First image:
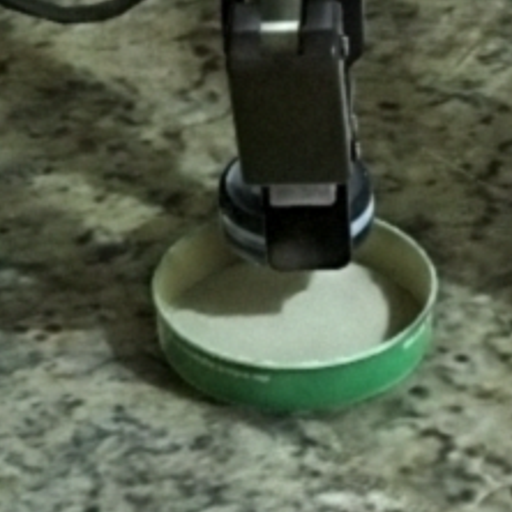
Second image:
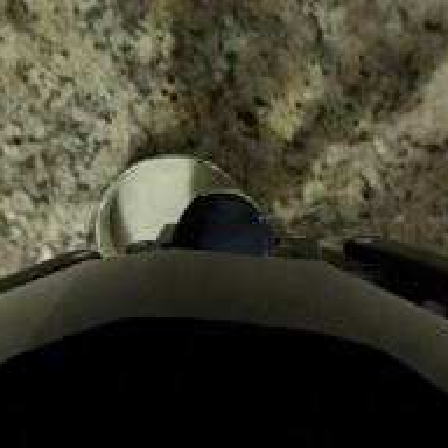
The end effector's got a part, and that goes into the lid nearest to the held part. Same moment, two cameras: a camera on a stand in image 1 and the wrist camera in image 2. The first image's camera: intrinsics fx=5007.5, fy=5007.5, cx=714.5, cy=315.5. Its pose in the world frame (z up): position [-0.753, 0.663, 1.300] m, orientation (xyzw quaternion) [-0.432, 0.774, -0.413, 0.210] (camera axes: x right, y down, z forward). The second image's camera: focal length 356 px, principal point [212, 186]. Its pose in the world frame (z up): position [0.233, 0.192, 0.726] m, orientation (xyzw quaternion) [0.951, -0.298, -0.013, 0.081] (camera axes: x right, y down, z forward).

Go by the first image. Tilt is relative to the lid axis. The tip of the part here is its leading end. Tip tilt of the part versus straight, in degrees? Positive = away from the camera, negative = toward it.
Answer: +4°
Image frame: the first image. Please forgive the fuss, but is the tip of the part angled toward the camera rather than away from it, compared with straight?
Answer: No
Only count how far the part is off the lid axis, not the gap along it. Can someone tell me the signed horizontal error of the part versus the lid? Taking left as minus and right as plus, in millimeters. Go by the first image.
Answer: +1.0 mm
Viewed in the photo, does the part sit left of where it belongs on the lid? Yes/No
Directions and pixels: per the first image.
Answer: No
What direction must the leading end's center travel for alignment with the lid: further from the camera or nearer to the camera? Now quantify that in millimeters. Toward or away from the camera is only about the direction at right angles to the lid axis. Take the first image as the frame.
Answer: Nearer, 22.3 mm
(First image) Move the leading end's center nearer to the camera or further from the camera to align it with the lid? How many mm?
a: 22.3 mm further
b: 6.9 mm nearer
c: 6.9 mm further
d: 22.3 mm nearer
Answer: d
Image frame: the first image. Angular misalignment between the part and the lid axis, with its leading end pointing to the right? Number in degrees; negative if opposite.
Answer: +2
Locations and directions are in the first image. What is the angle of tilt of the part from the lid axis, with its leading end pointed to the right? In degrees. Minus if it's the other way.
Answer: +2
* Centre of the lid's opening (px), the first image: [294, 283]
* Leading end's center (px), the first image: [297, 223]
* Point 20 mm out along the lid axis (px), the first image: [293, 218]
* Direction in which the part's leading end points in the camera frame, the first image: [-0.01, 0.78, 0.63]
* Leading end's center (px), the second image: [222, 231]
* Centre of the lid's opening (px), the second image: [174, 232]
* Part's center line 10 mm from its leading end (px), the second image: [221, 237]
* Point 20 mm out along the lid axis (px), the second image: [170, 246]
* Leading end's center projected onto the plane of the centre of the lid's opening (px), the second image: [222, 229]
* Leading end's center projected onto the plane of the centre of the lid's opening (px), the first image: [297, 235]
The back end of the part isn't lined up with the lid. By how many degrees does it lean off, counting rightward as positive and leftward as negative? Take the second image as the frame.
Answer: -4°
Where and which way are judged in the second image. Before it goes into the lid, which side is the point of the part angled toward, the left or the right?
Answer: It's angled toward the right.
